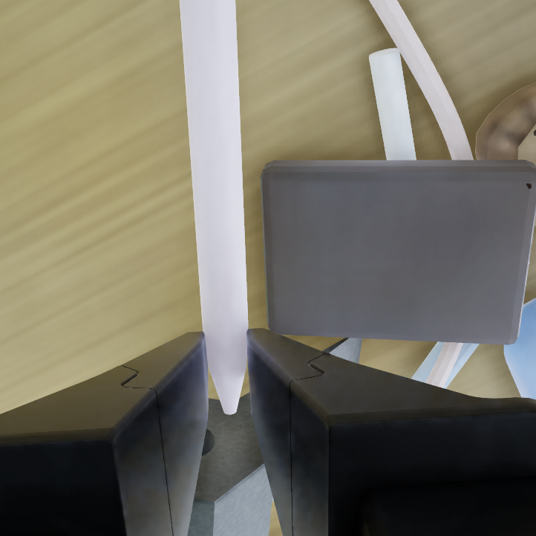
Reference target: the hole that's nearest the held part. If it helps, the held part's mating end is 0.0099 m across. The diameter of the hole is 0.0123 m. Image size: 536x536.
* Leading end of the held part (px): (230, 410)
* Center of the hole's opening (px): (189, 440)
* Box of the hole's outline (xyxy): [162, 424, 215, 458]
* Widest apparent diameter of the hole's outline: 52 px
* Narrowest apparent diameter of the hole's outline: 34 px
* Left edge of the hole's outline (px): (162, 439)
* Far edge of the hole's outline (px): (190, 424)
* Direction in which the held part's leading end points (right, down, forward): [0.03, 0.92, 0.39]
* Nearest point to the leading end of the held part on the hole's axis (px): (189, 411)
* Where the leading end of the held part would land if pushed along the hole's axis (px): (228, 440)
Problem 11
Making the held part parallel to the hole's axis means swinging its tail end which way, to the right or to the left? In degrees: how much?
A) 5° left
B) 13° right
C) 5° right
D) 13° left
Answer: C
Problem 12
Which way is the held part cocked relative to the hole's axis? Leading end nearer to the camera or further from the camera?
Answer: Nearer
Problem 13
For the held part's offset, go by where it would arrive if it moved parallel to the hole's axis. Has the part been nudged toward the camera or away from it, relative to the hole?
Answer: Away from it
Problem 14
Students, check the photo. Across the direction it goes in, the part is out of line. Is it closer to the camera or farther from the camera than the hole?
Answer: Farther
